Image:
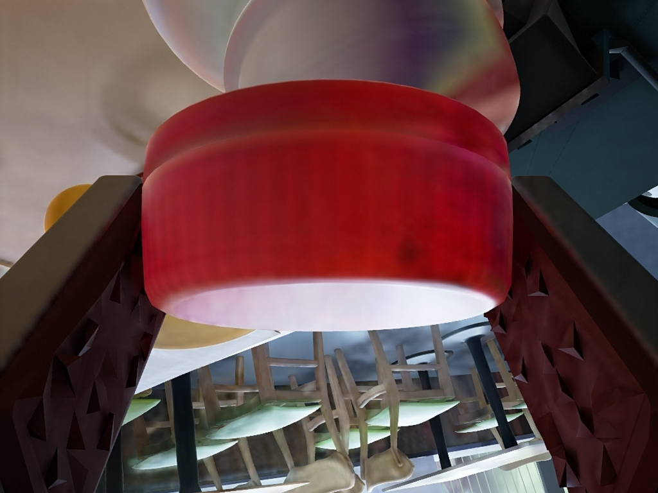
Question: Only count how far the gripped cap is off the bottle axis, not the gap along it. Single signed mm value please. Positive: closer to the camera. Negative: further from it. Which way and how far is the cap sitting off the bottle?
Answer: 6.5
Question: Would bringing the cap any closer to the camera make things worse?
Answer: Yes
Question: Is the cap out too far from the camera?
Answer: No
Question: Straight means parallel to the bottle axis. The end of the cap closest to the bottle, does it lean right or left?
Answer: It leans right.
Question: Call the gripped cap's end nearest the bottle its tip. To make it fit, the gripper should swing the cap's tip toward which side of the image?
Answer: Left
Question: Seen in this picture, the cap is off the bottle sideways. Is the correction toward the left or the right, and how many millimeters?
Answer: Toward the right, 8.3 mm
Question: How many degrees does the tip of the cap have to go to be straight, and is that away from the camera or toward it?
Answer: 10°, away from the camera
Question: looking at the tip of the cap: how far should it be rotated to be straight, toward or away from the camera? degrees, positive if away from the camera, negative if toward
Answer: +10°
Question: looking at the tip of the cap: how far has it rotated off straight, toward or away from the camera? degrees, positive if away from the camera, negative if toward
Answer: -10°
